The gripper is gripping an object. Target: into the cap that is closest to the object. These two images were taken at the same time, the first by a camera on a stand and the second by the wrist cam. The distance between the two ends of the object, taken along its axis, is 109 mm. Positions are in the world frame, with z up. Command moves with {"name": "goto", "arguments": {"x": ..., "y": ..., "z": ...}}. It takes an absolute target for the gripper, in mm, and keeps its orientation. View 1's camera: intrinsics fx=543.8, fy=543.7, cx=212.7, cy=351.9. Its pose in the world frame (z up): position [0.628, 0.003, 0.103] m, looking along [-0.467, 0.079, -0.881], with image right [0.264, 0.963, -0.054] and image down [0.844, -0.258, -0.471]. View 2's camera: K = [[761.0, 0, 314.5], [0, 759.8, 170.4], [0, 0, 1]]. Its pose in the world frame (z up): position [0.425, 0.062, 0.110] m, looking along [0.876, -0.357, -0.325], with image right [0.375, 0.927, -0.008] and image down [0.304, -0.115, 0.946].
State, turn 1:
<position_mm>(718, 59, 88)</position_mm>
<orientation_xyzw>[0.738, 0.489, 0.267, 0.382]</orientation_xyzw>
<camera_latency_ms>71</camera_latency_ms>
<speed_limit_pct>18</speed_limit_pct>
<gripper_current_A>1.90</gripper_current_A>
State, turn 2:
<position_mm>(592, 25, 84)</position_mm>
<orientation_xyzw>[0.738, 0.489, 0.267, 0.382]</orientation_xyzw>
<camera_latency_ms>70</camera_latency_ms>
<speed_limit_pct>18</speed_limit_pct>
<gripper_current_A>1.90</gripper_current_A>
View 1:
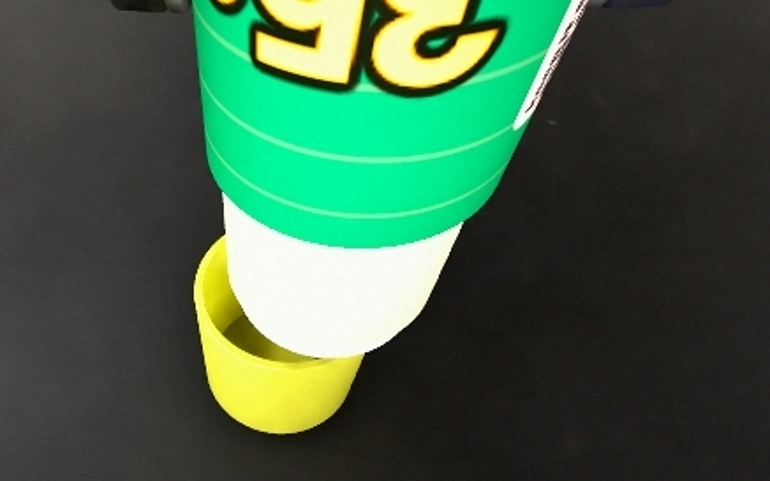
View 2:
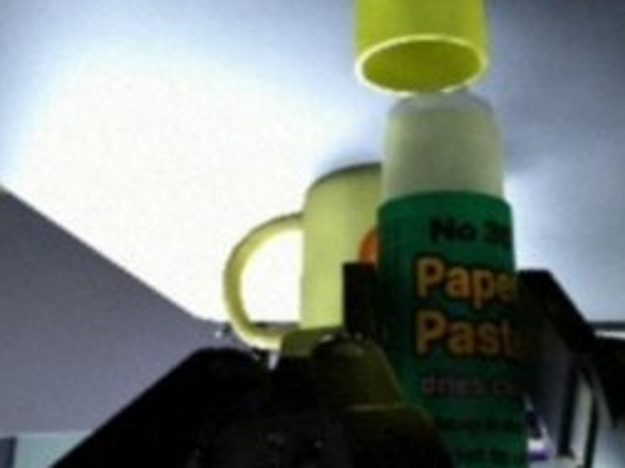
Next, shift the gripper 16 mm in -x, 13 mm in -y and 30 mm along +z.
{"name": "goto", "arguments": {"x": 576, "y": 12, "z": 114}}
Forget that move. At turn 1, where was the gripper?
(718, 59, 88)
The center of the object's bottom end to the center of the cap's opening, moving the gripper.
{"name": "goto", "arguments": {"x": 585, "y": 23, "z": 75}}
